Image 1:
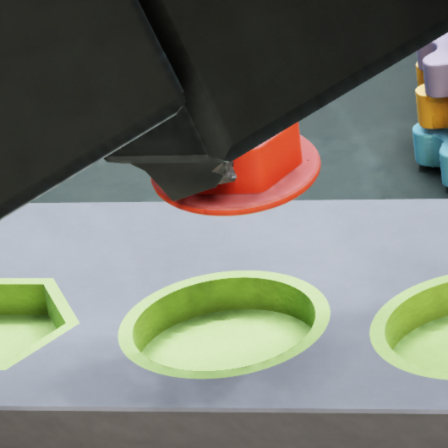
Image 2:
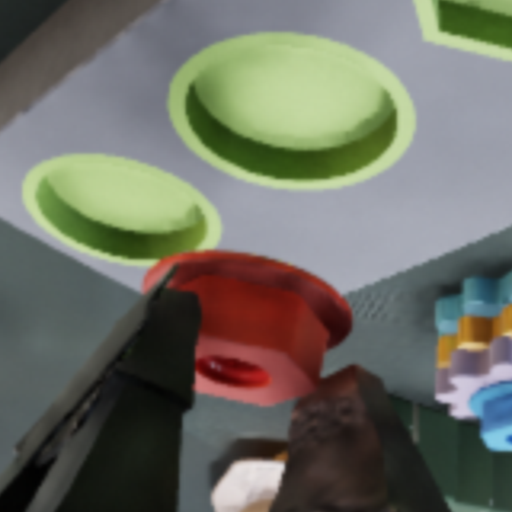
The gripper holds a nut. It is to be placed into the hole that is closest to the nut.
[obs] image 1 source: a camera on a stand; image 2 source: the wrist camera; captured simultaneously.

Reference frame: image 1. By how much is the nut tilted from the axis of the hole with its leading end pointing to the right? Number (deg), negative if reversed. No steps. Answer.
-2
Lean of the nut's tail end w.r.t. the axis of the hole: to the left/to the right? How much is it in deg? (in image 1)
2° right
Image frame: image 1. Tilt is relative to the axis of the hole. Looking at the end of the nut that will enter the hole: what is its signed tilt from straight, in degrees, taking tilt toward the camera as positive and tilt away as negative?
-3°
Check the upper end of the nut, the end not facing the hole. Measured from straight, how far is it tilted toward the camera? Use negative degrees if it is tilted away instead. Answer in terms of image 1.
3°
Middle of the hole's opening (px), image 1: (223, 323)
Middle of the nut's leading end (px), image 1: (236, 174)
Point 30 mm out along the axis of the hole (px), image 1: (205, 196)
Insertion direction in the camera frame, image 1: [0.15, 0.86, 0.48]
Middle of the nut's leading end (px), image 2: (247, 301)
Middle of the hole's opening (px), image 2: (290, 119)
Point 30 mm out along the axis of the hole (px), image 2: (271, 264)
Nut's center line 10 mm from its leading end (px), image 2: (235, 356)
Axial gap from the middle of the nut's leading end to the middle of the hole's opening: 34.1 mm
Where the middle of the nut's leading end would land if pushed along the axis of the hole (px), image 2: (272, 138)
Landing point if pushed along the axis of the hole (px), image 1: (256, 319)
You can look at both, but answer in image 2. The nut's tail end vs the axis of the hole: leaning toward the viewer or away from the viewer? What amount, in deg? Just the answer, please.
1° away
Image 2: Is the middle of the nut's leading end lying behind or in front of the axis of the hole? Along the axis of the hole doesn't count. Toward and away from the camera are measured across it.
Behind
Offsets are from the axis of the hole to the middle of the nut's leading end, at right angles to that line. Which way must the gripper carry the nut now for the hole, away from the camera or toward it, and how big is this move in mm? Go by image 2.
Toward the camera, 6.3 mm.
